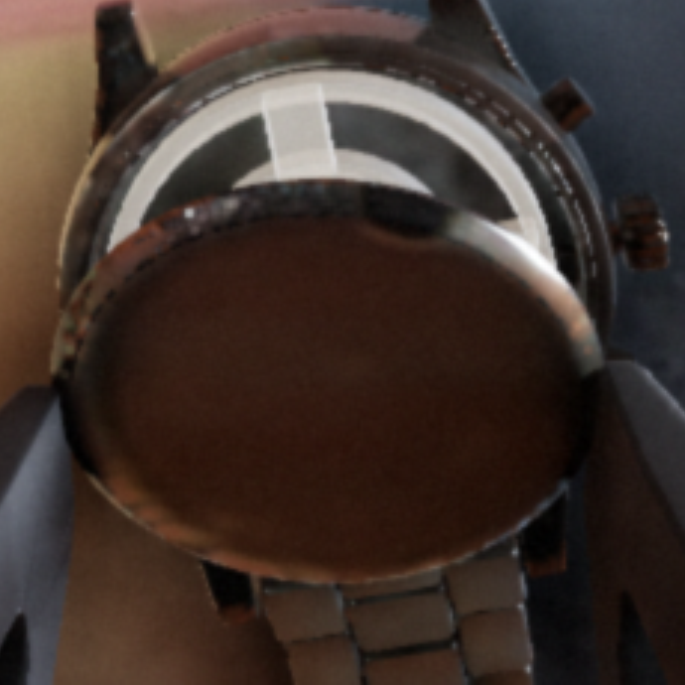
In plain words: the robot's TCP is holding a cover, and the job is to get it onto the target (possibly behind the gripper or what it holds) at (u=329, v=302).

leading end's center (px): (327, 384)
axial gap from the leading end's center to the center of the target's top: 10.6 mm
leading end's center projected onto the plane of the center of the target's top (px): (330, 314)

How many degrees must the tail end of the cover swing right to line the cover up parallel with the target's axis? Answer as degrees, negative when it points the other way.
0

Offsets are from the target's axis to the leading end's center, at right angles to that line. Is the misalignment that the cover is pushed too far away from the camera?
Yes

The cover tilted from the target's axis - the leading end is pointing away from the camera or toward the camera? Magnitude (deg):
toward, 18°
